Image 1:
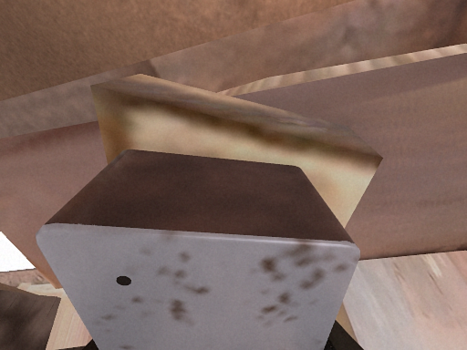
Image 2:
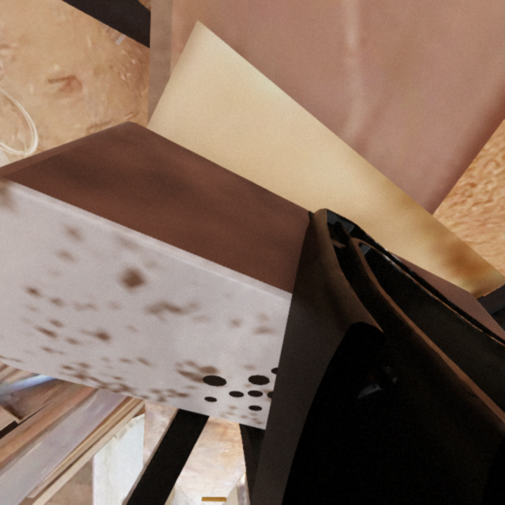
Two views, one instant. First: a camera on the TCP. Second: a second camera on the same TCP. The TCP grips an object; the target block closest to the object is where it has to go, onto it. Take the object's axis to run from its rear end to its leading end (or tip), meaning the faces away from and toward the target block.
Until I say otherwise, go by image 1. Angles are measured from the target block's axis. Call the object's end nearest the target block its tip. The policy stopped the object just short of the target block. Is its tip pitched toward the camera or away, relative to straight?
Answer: Its tip is pitched away from the camera.

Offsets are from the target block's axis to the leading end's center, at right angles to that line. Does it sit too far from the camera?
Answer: Yes.

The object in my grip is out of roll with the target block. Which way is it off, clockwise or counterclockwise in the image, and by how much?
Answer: Counterclockwise, by 6.9°.

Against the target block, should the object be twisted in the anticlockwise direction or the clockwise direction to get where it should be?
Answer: clockwise

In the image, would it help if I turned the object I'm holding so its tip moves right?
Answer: Yes
